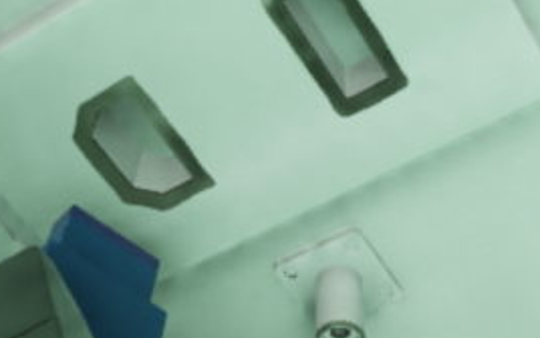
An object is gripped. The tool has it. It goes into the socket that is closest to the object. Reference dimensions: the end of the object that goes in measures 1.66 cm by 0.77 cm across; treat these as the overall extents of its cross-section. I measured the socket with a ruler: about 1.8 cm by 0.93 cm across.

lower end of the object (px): (103, 245)
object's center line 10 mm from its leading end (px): (88, 293)
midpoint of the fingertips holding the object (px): (76, 325)
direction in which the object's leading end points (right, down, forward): [0.12, -0.60, 0.79]
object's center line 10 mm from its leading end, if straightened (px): (91, 287)
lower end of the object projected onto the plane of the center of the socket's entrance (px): (117, 200)

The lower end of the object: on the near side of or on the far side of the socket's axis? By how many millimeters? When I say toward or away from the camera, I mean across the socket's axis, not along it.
10.4 mm to the far side

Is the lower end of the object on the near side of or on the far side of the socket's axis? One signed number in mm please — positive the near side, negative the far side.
-10.4

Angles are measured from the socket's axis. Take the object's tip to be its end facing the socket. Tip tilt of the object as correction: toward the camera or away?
As correction, the tip should be tilted 7° away from the camera.

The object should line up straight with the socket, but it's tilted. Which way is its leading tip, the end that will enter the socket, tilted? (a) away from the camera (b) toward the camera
b

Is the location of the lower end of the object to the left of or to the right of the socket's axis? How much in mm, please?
0.6 mm left

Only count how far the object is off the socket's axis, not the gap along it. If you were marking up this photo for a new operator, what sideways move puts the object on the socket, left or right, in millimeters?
Right, 0.6 mm

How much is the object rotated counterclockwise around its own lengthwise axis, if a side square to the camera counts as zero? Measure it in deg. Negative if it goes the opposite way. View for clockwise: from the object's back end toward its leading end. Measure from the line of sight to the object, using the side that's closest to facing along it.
-23

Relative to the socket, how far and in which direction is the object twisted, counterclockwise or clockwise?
It's twisted 18° counterclockwise.
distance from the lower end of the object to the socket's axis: 10.4 mm
